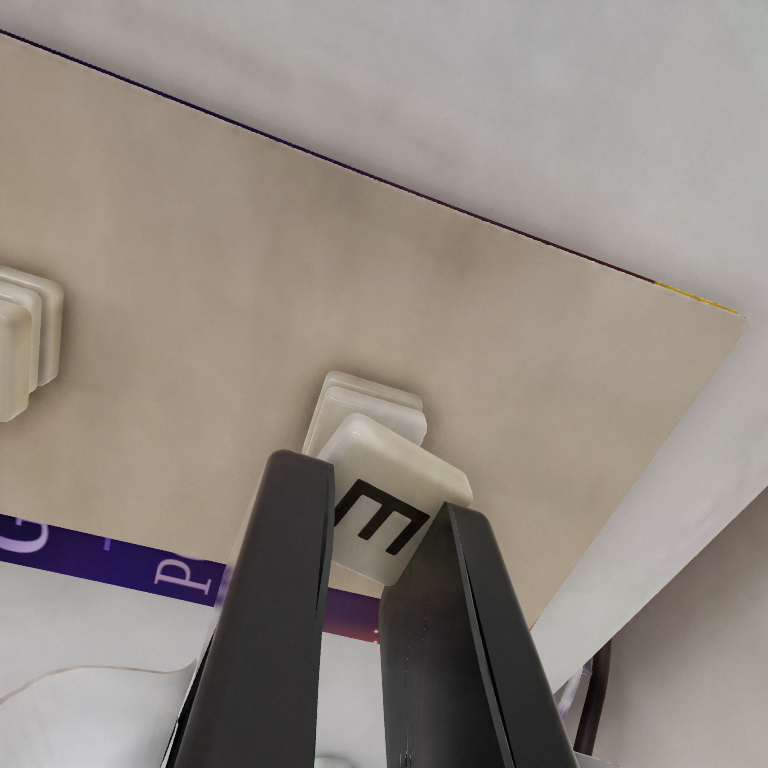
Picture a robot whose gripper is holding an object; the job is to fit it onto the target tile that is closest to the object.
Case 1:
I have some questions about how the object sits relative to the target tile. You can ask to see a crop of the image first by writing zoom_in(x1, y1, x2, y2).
zoom_in(160, 250, 590, 680)
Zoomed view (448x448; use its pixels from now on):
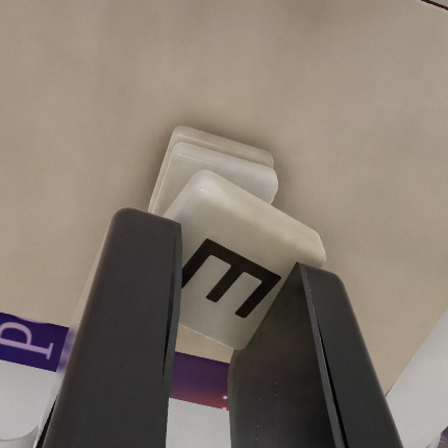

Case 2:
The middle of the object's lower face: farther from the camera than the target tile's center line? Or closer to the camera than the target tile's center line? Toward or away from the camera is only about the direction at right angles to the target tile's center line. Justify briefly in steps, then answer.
Leading end at [221, 253], target tile at [211, 213]
Gap along the axis ≈ 20.7 mm
Pushed straight on, it lands at [220, 175]
Its miss has a component of 38.1 px closer to the camera
Scale that way ≈ 4.96 px/mm
Offset = 38.1 / 4.96 = 7.7 mm
So: Closer

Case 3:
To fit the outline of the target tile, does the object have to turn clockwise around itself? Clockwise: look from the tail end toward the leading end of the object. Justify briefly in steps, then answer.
Across its leading end, its midline runs from [158, 220] to [279, 283]
Matched to the target tile, that would run from [150, 235] to [289, 269]
So it's rolled about 16° clockwise
So: No

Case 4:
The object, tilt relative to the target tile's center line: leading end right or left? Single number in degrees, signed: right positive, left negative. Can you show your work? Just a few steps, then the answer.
Leading end at [221, 253]
10 mm back along its center line: [225, 309]
If it were straight, that would be at [222, 309]
The difference has a component of 2.7 px right
At about 8.88 px/mm, that's 2.7 / 8.88 = 0.3 mm
Its tail end leans asin(0.3 / 10) = 2° that way, so its leading end points left
So: -2

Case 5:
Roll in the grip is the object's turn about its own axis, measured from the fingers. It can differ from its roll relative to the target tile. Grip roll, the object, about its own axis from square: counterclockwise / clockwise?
Clockwise

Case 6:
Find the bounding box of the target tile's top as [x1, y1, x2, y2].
[143, 151, 282, 268]

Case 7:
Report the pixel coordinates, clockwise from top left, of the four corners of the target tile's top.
[173, 151], [282, 183], [244, 268], [143, 242]

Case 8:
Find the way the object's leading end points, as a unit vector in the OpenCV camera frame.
[-0.06, -0.43, 0.90]

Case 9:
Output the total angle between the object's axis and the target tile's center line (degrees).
2°
